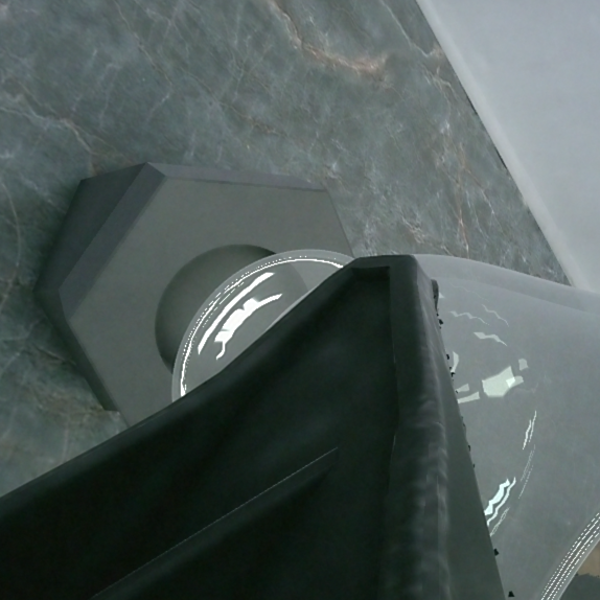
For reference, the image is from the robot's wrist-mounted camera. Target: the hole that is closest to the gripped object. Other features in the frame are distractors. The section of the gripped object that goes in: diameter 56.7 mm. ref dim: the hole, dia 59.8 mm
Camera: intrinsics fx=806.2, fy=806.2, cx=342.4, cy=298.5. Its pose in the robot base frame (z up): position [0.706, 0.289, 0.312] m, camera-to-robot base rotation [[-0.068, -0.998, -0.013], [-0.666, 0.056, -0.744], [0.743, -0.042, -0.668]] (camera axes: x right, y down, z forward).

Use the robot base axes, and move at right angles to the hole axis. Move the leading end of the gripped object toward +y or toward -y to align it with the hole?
-y
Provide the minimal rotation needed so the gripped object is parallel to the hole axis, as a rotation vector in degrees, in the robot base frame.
[-3, -4, 1]
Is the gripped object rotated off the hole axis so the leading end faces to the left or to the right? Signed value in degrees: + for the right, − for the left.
-3.4
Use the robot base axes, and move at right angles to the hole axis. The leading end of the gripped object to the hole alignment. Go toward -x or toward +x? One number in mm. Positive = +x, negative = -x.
-25.7
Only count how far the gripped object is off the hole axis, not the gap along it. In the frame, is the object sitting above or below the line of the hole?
Above
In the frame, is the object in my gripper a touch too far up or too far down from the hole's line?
up
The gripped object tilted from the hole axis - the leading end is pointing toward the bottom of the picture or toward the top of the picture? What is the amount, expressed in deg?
down, 3.8°
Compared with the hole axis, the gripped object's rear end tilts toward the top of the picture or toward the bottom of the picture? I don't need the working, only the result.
up
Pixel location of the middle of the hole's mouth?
(236, 323)
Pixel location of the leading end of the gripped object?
(298, 377)
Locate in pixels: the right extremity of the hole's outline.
(312, 314)
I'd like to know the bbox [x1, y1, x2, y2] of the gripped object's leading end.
[170, 249, 410, 499]
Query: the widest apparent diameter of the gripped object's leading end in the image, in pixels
260 px
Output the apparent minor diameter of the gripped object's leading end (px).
229 px
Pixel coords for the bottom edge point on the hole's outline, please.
(239, 397)
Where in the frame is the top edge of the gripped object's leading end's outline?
(293, 249)
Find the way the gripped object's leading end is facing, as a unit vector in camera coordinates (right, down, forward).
[-0.43, -0.19, 0.88]
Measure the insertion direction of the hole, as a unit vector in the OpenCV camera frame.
[-0.37, -0.26, 0.89]
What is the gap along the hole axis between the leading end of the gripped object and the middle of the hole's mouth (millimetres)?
123.7 mm
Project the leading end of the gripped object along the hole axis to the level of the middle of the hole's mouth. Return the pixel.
(185, 255)
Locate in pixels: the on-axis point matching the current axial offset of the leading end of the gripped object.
(371, 475)
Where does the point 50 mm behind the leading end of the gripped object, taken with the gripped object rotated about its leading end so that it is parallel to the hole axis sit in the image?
(399, 485)
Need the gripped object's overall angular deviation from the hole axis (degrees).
5.1°
